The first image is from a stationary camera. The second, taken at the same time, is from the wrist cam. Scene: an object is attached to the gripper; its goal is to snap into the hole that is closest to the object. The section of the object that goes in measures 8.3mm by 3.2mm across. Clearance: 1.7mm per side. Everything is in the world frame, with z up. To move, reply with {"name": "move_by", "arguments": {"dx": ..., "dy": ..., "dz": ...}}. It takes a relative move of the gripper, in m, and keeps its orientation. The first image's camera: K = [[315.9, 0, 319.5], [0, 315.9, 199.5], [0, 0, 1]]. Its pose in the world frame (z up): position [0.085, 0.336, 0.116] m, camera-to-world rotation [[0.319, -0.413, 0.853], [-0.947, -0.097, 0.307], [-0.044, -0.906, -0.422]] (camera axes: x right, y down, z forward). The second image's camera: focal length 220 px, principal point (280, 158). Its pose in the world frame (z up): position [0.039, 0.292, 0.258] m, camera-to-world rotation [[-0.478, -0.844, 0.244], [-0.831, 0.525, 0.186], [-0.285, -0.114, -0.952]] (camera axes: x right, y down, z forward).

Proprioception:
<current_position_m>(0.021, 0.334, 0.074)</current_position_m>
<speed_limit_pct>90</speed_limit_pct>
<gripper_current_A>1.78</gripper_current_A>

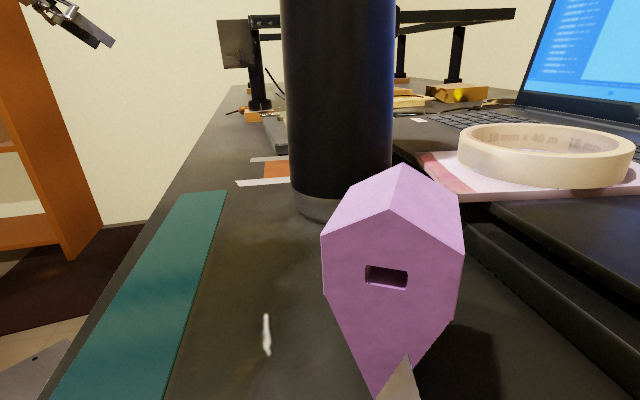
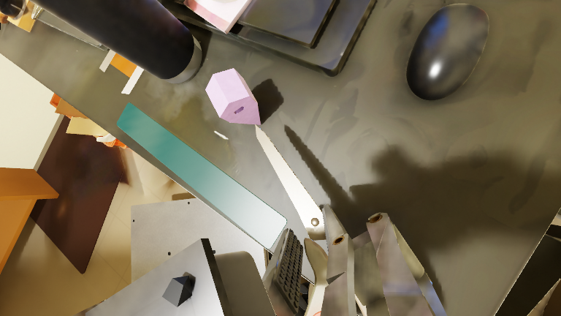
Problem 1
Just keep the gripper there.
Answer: {"name": "move_by", "arguments": {"dx": 0.000, "dy": 0.000, "dz": 0.000}}
